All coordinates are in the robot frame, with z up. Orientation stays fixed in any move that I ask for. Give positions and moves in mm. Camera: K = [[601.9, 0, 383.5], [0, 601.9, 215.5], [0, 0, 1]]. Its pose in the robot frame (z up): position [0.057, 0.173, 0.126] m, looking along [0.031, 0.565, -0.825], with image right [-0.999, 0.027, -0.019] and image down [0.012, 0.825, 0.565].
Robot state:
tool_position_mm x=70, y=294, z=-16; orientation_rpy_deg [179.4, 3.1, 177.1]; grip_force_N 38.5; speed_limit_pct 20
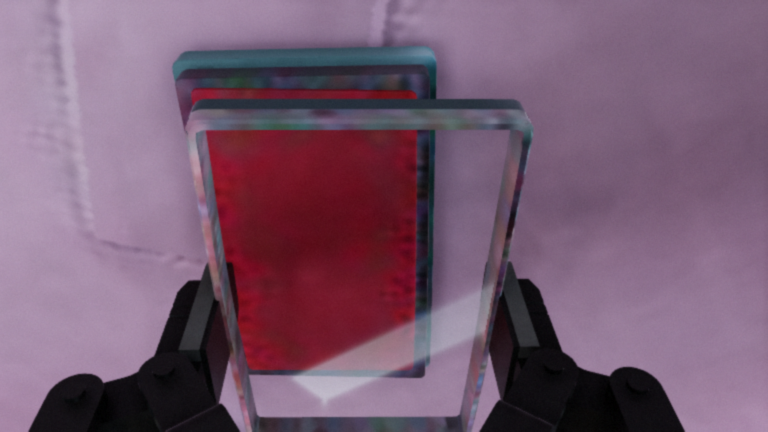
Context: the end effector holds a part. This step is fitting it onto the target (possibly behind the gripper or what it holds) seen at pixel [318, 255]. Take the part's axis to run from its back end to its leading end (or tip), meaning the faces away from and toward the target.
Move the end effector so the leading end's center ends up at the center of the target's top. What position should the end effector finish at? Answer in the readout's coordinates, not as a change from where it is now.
x=85, y=297, z=-40
